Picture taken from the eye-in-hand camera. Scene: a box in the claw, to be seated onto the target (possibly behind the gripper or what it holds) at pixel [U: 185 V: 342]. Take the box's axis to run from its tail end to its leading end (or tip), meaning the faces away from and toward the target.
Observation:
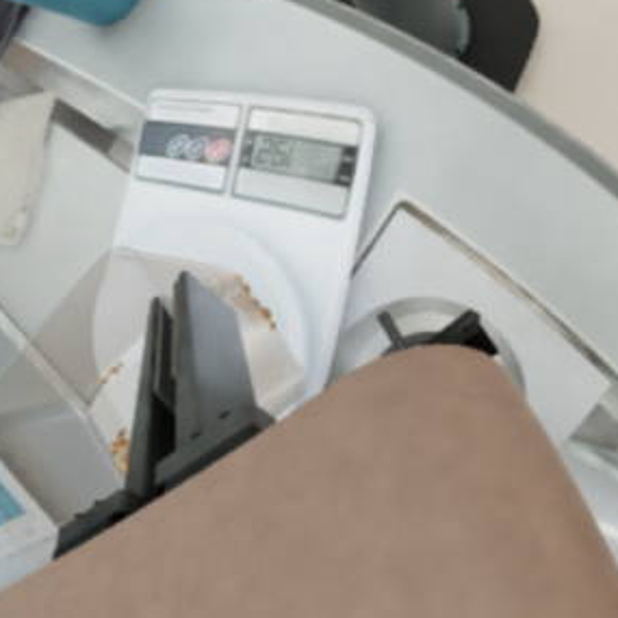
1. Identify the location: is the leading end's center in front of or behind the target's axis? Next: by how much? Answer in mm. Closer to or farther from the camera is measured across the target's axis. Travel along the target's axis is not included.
11 mm in front
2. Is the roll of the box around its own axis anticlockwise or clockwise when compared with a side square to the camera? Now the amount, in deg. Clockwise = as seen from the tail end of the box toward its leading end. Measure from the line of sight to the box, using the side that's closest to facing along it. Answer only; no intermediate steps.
15° anticlockwise
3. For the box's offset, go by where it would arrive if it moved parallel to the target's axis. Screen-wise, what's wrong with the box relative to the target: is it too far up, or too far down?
It's too far down on the screen.
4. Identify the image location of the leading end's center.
x=178, y=395
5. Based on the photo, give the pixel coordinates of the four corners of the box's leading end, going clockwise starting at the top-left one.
x=72, y=402, x=230, y=257, x=318, y=383, x=135, y=505
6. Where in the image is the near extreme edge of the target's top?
x=298, y=309
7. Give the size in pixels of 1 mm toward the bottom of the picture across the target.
1.8
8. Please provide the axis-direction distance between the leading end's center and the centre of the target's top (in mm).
36
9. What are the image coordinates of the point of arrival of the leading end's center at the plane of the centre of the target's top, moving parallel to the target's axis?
x=212, y=383
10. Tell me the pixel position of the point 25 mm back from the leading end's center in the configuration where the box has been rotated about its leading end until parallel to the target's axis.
x=148, y=404
